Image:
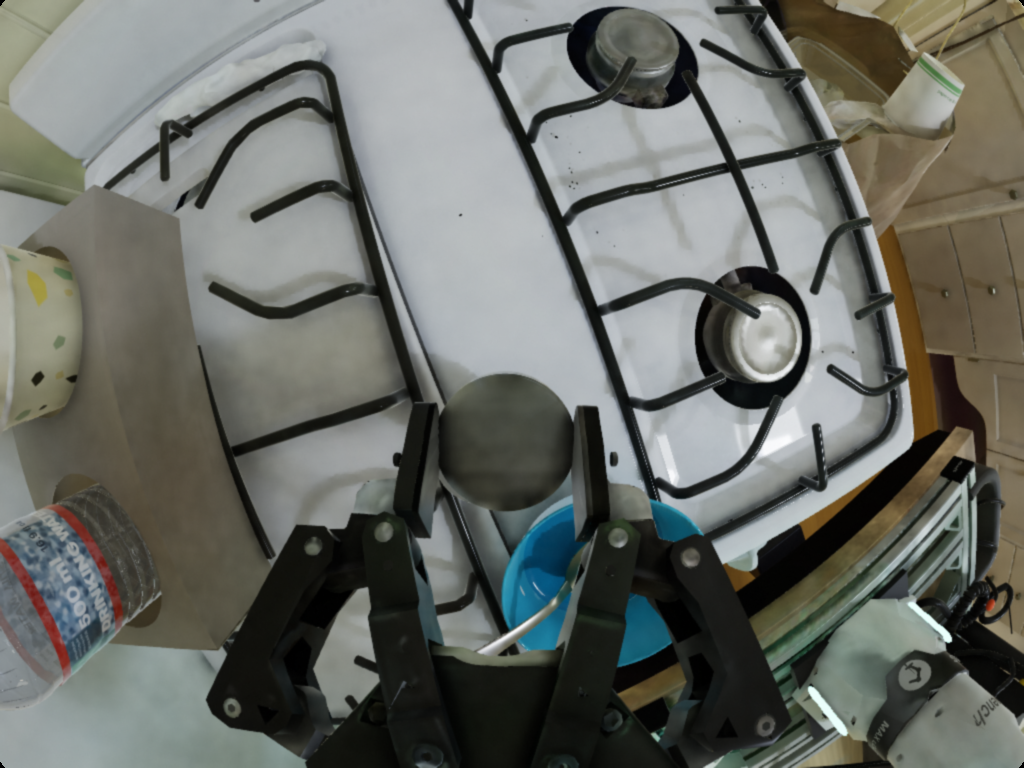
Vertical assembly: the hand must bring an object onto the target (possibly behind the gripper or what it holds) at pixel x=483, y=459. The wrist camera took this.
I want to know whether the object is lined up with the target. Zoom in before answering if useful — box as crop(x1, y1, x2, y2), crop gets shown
crop(370, 260, 640, 530)
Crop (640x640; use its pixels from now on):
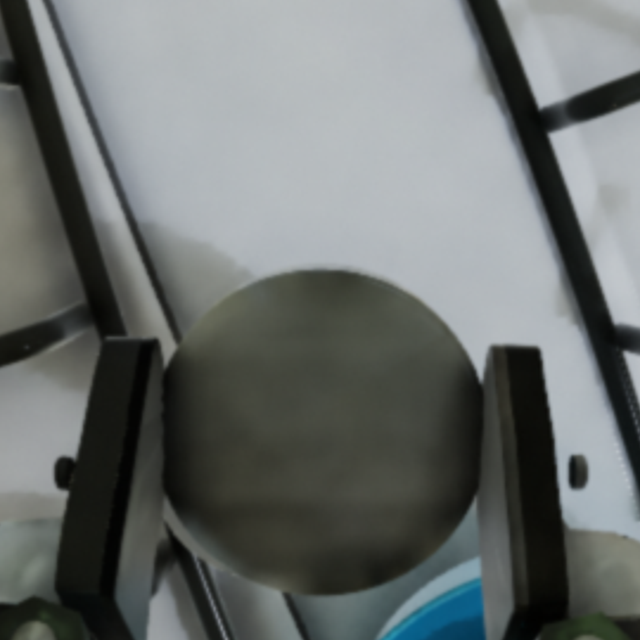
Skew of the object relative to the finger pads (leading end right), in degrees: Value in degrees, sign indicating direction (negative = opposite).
-1
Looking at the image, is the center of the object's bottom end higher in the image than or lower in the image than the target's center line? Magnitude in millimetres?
Higher, 12.1 mm
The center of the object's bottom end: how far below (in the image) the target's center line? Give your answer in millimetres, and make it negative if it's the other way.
-12.1
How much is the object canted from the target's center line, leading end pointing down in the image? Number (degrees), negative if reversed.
1
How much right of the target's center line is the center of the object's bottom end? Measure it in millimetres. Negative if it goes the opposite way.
8.5
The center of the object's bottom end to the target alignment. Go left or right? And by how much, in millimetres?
Left, 8.5 mm
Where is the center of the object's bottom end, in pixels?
(321, 418)
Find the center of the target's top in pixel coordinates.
(268, 471)
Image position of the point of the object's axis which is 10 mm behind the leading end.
(320, 433)
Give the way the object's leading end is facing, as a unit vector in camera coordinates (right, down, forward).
[-0.01, -0.09, 1.00]
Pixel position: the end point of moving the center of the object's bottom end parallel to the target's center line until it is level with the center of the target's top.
(321, 398)
